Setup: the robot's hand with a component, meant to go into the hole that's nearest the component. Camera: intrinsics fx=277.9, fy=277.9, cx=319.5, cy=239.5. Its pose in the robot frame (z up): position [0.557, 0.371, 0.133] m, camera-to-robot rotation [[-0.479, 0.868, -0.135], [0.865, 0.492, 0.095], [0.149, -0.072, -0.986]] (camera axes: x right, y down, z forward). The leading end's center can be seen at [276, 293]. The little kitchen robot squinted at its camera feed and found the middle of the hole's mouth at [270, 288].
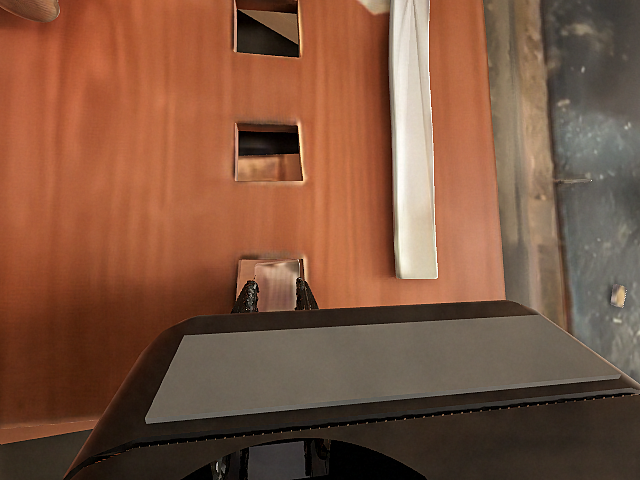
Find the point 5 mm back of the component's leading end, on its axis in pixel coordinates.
[276, 296]

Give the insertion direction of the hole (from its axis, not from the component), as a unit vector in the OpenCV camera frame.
[-0.15, 0.07, 0.99]

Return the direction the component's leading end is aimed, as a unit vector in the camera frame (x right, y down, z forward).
[-0.13, -0.11, 0.99]

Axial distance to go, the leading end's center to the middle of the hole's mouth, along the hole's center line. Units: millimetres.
Can't tell exactly when looking along the axis: about 0 to 14 mm. A look from the side would settle it.

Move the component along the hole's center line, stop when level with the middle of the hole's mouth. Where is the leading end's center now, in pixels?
[276, 292]

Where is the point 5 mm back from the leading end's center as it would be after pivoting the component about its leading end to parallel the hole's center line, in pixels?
[276, 294]

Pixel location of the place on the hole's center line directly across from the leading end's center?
[270, 289]

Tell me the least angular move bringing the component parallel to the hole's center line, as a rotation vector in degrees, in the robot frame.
[4, -9, 0]

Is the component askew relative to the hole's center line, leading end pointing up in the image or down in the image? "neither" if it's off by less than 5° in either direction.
Up

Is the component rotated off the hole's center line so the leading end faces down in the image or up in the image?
Up

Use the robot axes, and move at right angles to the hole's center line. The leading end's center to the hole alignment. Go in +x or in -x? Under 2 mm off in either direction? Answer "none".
none

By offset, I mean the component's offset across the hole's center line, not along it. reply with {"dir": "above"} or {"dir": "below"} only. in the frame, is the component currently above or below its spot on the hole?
{"dir": "below"}

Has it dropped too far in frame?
Yes

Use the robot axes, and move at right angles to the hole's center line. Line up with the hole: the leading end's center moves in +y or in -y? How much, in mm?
-y, 3.7 mm

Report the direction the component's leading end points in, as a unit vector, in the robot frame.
[-0.16, -0.07, -0.98]

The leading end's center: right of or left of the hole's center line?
Right

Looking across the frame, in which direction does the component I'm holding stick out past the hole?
To the right.
